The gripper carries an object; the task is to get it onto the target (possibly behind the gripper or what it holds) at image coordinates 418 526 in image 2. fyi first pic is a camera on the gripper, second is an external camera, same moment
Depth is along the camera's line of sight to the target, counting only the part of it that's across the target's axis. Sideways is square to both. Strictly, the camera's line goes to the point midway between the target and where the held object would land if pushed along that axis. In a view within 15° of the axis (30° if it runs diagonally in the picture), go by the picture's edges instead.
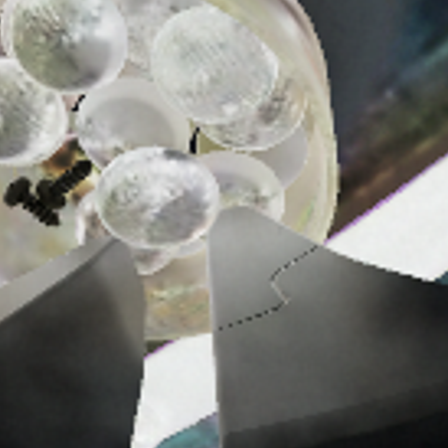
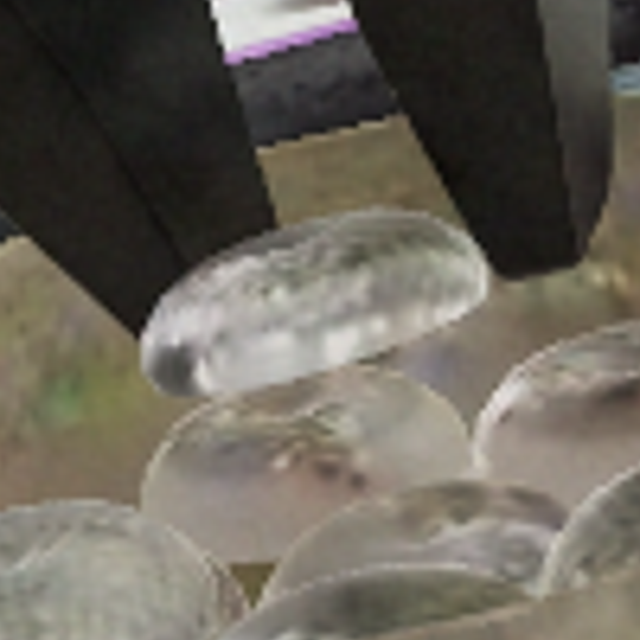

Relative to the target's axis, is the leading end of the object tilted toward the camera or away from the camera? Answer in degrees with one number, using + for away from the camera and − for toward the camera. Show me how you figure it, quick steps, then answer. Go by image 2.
If it were straight, the object would be seen about 69° from end-on
It's seen about 80° from end-on
Its back end leans 80 - 69 = 11° away from the camera, so its leading end points toward the camera
Final answer: -11
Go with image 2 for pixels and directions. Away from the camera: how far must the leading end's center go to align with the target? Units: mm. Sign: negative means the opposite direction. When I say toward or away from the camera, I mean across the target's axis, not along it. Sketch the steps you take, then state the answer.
Image 2: leading end at [321, 335], target at [418, 526]
Image 1: leading end at [156, 194], target at [127, 142]
Let g be the gap along the axis, d the offset away from image 2's camera, and s the offset to the right in image 2
s ≈ -2.1 mm
In image 2 it looks 8.6 mm out along the axis: 0.91 g + 0.42 d = 8.6
In image 1 it looks 6.0 mm across the axis (right is positive): 0.85 d - 0.52 s = 6.0
Solving: g = 6.8 mm, d = 5.8 mm
Final answer: -5.8
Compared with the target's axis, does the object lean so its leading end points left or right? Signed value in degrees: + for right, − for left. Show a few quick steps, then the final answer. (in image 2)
Leading end at [321, 335]
10 mm back along its center line: [253, 113]
If it were straight, that would be at [269, 118]
The difference has a component of 14.8 px left
At about 23.04 px/mm, that's 14.8 / 23.04 = 0.6 mm
Its back end leans asin(0.6 / 10) = 3° that way, so its leading end points right
Final answer: +3
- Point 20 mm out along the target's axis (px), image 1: [90, 227]
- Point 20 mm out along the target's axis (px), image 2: [311, 76]
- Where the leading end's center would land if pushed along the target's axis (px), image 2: [356, 482]
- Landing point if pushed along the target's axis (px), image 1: [166, 167]
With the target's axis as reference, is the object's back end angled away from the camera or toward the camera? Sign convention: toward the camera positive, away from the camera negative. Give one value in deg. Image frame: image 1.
-3
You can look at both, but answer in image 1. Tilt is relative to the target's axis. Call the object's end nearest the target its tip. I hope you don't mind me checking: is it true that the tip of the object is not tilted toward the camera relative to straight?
No
